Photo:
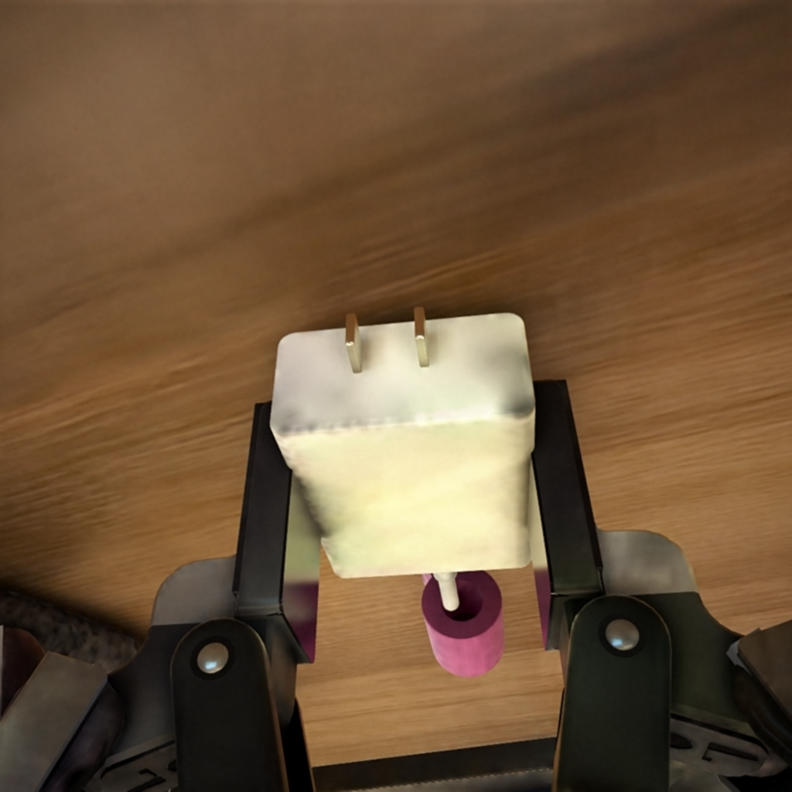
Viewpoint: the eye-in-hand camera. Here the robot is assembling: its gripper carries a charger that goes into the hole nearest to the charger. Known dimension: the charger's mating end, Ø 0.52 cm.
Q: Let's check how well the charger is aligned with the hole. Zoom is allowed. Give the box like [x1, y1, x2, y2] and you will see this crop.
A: [370, 530, 520, 680]
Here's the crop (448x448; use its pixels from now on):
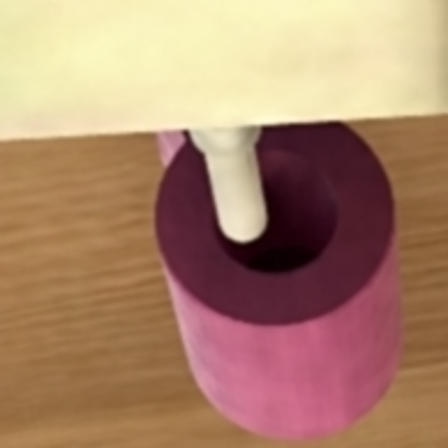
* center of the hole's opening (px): (273, 210)
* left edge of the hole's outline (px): (209, 222)
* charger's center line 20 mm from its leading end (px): (222, 106)
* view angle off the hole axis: 24 deg
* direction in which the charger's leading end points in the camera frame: [0.13, 0.61, 0.79]
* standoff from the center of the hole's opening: 4.8 mm
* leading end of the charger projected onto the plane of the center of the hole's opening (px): (247, 243)

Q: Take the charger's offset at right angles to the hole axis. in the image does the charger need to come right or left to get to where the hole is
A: right

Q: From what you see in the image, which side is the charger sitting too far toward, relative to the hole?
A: The left

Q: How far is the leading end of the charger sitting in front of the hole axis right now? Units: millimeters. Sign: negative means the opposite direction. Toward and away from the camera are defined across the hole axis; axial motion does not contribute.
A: 2.3

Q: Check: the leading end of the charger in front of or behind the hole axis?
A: in front
